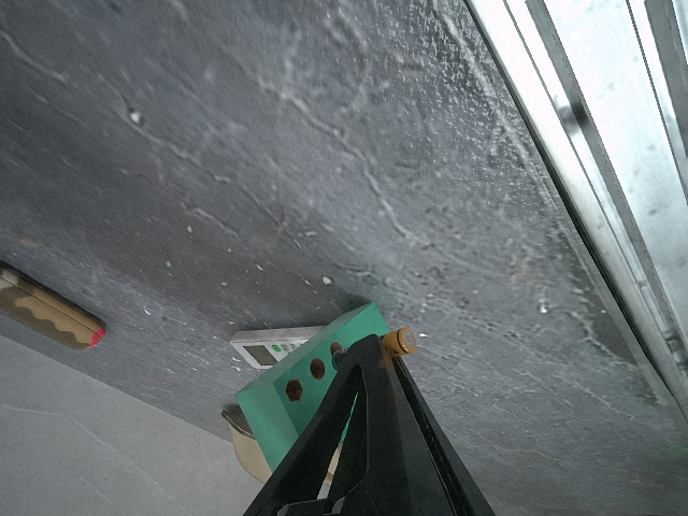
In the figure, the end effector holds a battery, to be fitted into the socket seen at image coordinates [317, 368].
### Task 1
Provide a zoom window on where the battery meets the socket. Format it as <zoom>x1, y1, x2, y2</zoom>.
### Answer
<zoom>250, 310, 360, 420</zoom>
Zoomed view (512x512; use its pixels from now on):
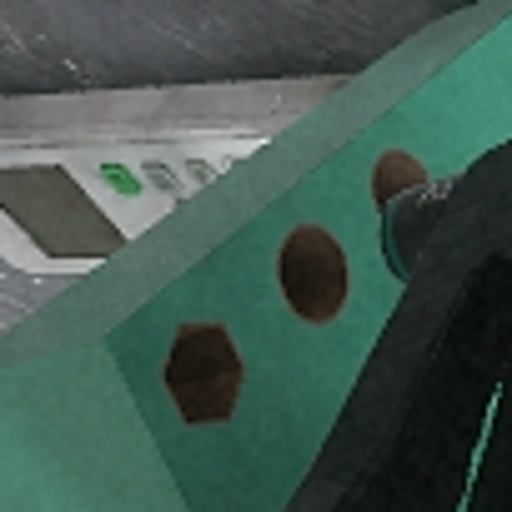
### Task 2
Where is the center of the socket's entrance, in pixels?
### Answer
(314, 273)
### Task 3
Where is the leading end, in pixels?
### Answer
(411, 241)
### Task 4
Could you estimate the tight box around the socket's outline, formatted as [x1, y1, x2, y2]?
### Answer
[279, 226, 346, 320]
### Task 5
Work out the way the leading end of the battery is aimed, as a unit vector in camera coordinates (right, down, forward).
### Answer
[-0.67, 0.43, 0.61]
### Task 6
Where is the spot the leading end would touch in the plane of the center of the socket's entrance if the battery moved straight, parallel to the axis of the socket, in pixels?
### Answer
(270, 283)
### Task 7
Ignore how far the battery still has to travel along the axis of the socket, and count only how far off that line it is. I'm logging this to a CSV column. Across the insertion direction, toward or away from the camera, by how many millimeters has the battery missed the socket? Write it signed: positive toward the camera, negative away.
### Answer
7.1
